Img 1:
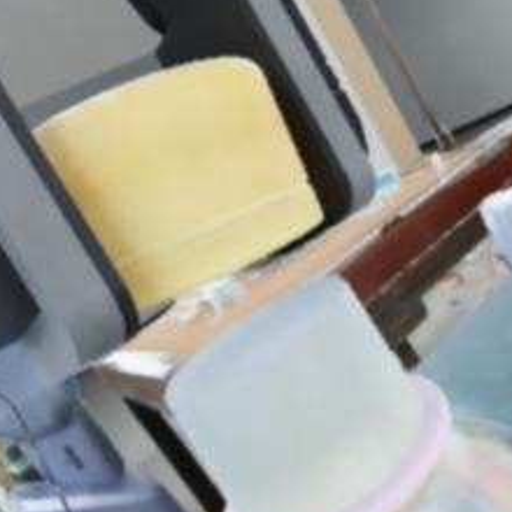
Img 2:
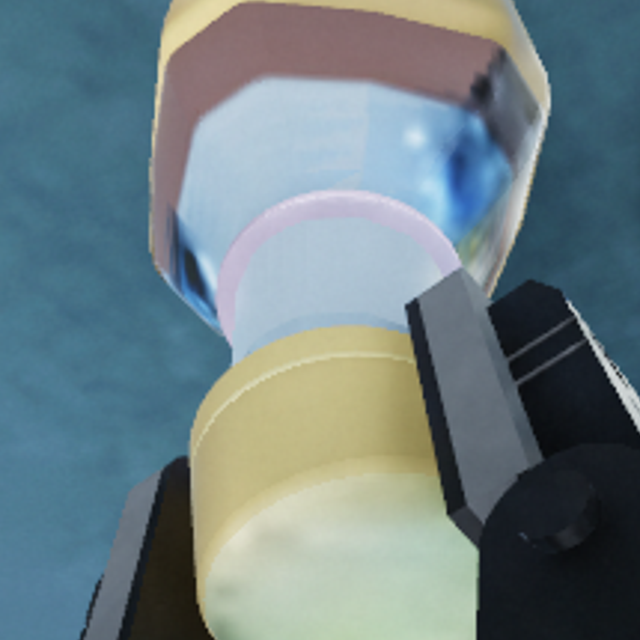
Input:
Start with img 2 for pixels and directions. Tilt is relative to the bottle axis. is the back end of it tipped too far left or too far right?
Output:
right

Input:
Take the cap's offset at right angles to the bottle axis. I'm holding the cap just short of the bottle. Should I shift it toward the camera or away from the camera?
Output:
I should shift it away from the camera.

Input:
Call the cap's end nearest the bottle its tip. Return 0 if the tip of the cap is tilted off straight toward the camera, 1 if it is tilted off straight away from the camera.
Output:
1
